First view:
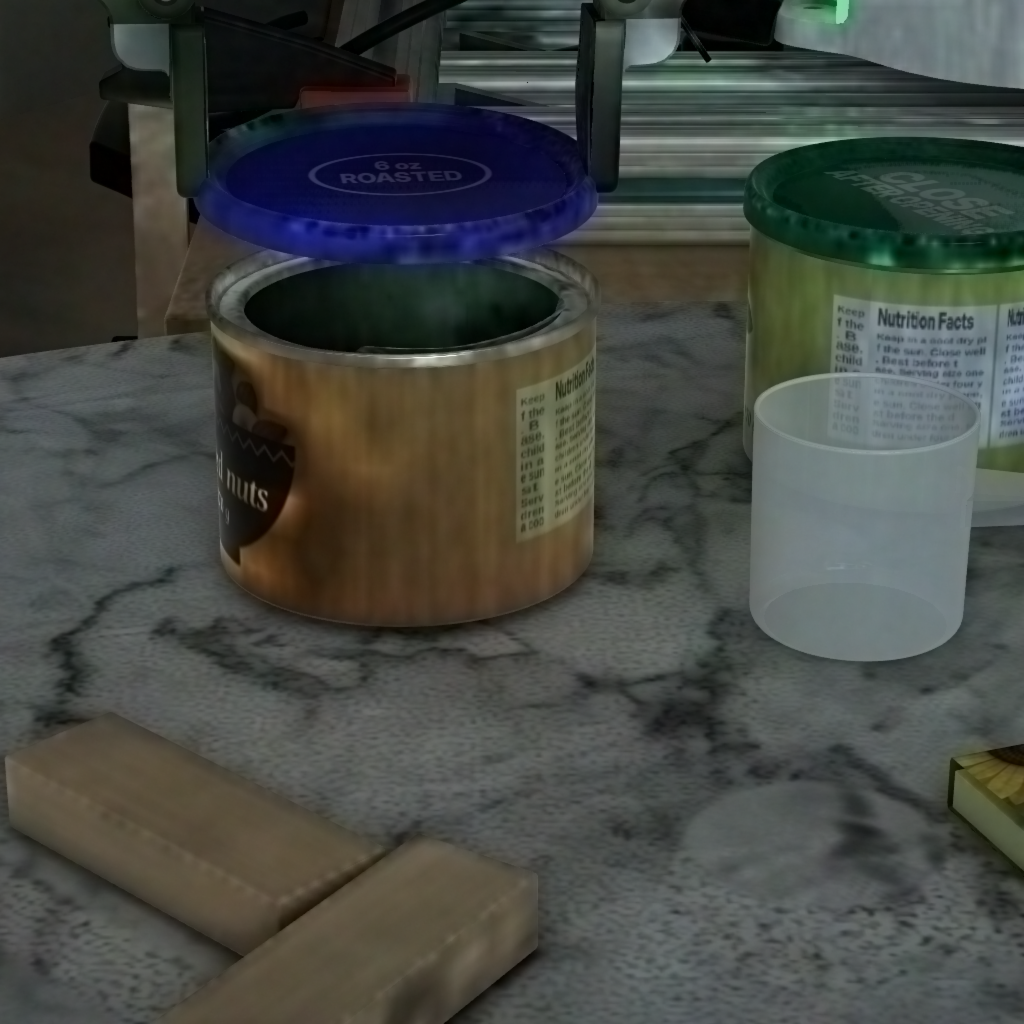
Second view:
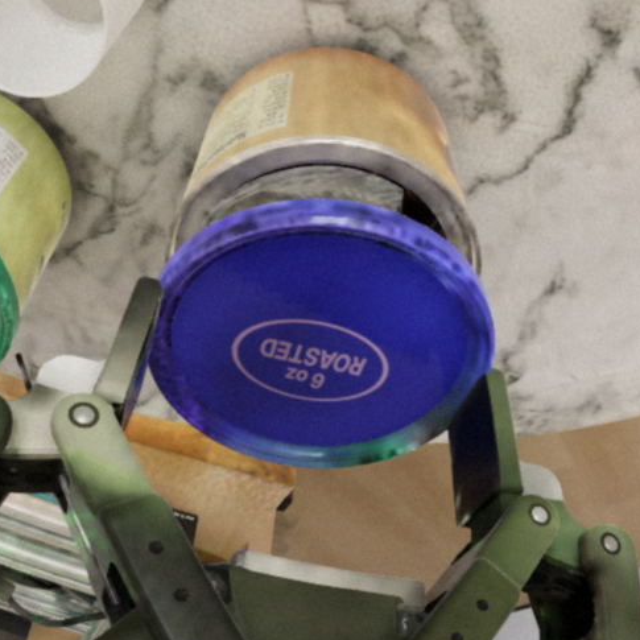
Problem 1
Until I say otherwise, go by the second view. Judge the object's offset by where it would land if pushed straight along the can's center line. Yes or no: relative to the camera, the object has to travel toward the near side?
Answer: Yes

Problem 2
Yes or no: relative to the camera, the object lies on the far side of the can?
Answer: Yes

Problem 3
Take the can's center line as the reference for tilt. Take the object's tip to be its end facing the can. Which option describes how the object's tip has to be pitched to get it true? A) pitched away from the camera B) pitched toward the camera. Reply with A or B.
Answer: B

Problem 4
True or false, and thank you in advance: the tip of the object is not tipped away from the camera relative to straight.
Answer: False
